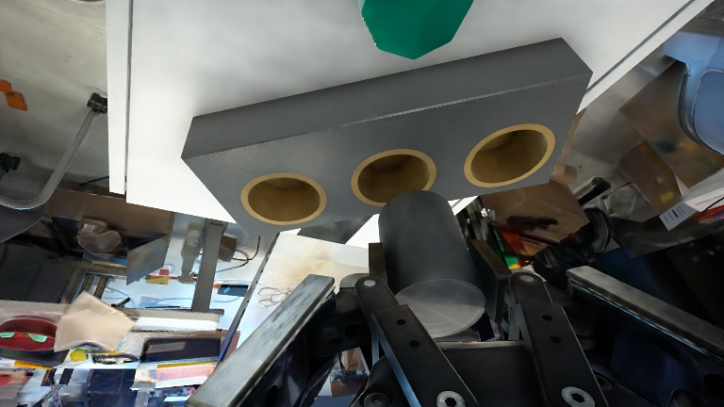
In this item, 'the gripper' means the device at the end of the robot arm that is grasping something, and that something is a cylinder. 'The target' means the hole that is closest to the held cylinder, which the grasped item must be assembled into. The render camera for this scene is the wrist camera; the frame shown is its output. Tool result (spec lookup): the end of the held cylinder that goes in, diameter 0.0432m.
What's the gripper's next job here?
Tilt the cylinder's back end 16.0° away from the viewer, pivoting on its leading end. Shift the cylinder 7.3 mm to the left and 7.8 mm toward the viewer. Then guide it straight in.
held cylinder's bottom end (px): (415, 219)
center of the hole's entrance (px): (393, 180)
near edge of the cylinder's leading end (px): (409, 190)
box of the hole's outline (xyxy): [357, 154, 429, 202]
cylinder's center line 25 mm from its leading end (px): (422, 250)
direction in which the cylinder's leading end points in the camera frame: [-0.02, -0.61, 0.80]
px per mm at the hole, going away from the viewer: 1.1
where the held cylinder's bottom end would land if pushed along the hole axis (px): (407, 185)
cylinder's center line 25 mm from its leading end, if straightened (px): (424, 258)
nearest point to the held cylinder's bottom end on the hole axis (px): (400, 214)
